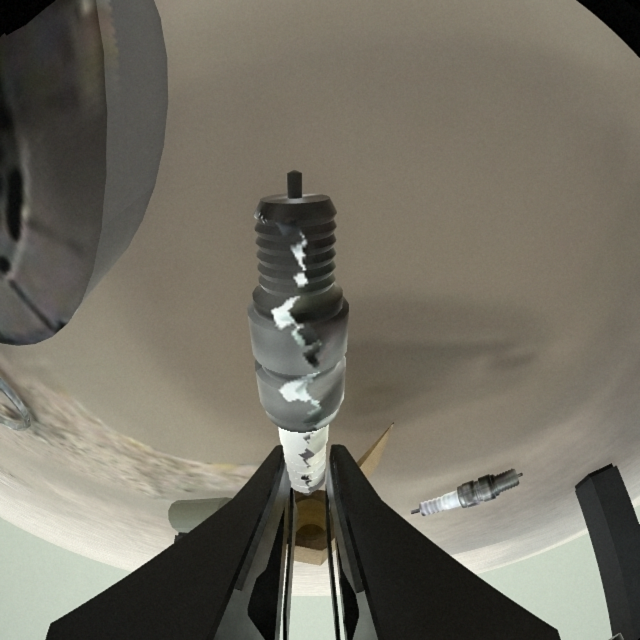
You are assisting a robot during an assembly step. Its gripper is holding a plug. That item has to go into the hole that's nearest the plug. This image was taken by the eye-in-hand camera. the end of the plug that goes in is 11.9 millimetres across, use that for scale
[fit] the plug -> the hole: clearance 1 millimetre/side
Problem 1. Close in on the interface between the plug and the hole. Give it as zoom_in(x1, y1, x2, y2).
zoom_in(240, 350, 420, 530)
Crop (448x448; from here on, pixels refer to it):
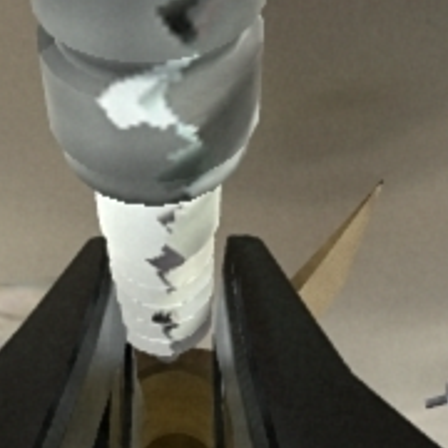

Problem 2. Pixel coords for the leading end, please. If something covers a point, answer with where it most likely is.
(167, 352)

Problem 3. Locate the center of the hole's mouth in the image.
(173, 416)

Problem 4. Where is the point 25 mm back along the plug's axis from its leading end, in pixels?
(160, 234)

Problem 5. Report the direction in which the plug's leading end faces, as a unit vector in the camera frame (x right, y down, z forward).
[0.00, 0.86, 0.51]

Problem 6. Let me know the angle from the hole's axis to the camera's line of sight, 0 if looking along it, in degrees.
15

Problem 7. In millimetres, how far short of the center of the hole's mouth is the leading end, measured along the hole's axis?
14.9 mm

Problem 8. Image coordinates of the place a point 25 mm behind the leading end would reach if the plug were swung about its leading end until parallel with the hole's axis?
(162, 268)

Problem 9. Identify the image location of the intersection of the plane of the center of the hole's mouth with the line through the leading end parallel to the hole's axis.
(169, 386)

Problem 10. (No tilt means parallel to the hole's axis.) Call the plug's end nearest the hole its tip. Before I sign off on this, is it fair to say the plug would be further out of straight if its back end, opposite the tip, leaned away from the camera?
Yes

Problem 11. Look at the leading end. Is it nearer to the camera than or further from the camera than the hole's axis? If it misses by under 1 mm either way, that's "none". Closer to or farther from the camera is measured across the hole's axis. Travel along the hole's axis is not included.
Further

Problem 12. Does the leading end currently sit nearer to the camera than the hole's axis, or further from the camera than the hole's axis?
Further
